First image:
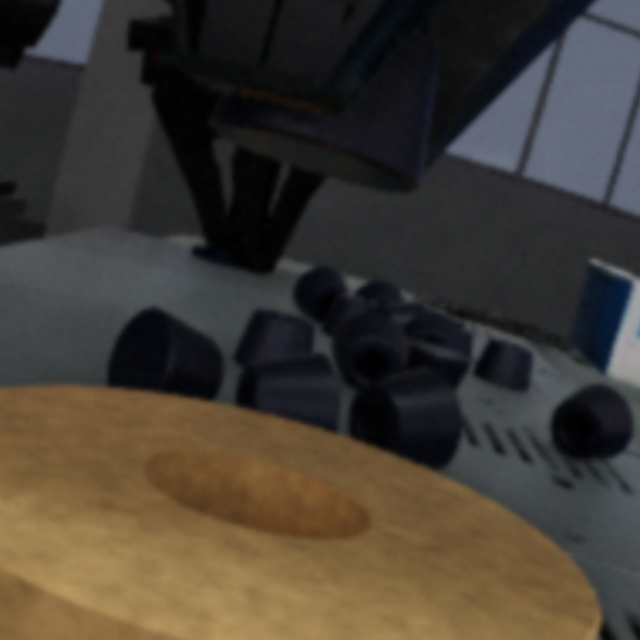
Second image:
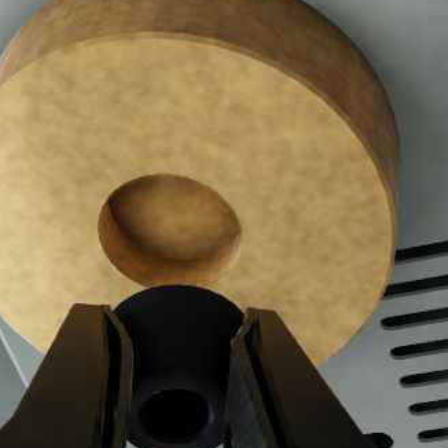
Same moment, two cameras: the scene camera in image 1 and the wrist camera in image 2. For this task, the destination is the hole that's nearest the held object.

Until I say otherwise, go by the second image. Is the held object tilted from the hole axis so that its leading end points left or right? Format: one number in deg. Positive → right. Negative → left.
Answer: -7
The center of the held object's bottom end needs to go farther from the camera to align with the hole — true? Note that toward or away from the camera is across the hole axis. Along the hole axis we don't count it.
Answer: Yes
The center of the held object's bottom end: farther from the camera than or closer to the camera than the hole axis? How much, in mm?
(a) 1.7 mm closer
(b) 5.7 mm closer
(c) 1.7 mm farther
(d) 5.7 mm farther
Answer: b
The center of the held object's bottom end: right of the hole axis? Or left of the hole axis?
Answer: Right
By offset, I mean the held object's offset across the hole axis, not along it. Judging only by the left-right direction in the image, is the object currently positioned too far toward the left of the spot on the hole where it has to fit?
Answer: No
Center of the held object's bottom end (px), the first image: [312, 159]
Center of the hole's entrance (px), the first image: [257, 492]
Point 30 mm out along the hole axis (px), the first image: [355, 138]
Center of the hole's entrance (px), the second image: [169, 235]
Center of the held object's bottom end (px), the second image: [177, 342]
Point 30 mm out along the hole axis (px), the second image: [133, 383]
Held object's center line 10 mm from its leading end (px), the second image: [176, 400]
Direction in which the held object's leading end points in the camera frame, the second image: [0.03, -0.65, 0.76]
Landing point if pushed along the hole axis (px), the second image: [206, 208]
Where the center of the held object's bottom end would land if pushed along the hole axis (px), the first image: [231, 464]
